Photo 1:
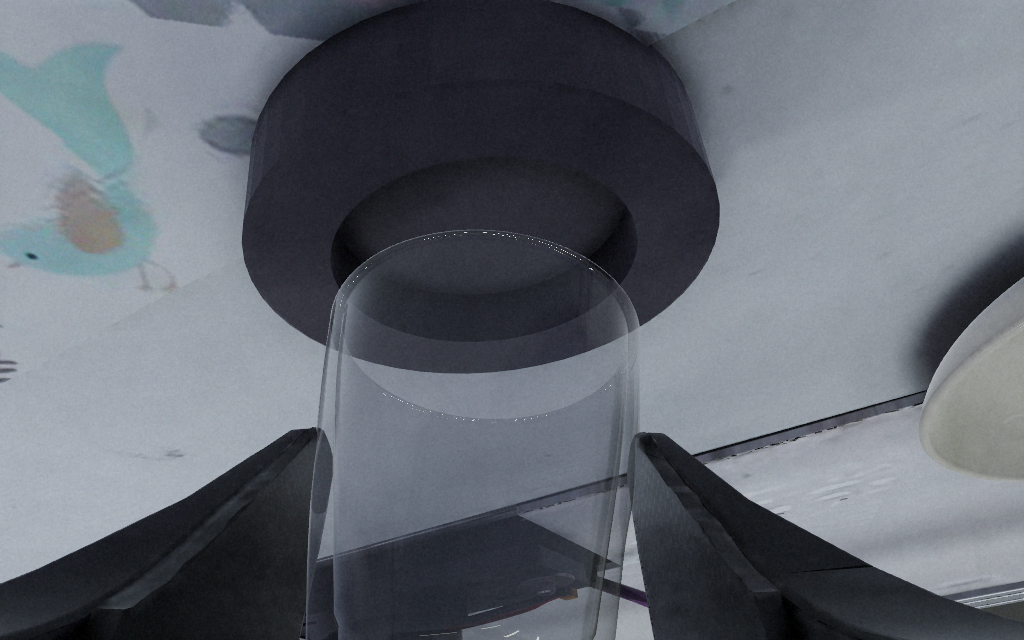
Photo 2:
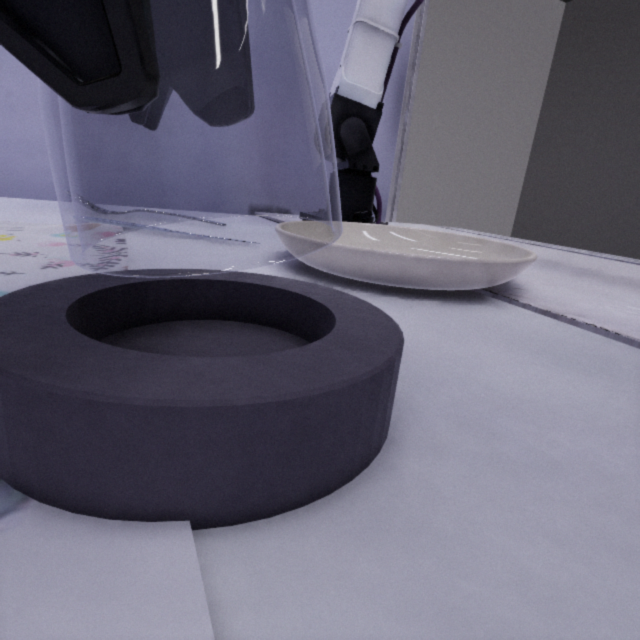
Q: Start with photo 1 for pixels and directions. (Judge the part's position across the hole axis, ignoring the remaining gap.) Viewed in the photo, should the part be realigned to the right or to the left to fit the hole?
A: Right
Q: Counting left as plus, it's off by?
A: 1.6 mm
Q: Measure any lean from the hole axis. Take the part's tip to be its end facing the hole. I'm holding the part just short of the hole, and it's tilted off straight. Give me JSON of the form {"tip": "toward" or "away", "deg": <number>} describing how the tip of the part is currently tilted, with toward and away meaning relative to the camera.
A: {"tip": "away", "deg": 8}
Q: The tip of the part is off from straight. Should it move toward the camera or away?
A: toward
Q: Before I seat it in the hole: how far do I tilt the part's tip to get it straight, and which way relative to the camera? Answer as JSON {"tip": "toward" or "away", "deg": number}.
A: {"tip": "toward", "deg": 8}
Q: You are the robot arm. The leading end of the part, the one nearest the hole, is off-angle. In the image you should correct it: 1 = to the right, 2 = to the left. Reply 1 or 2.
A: 2
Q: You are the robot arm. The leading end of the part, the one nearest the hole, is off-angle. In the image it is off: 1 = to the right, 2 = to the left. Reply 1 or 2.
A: 1
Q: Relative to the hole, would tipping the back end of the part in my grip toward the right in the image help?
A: Yes
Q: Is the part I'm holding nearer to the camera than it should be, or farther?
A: It's farther than it should be.
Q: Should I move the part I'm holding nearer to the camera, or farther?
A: I should move it nearer.
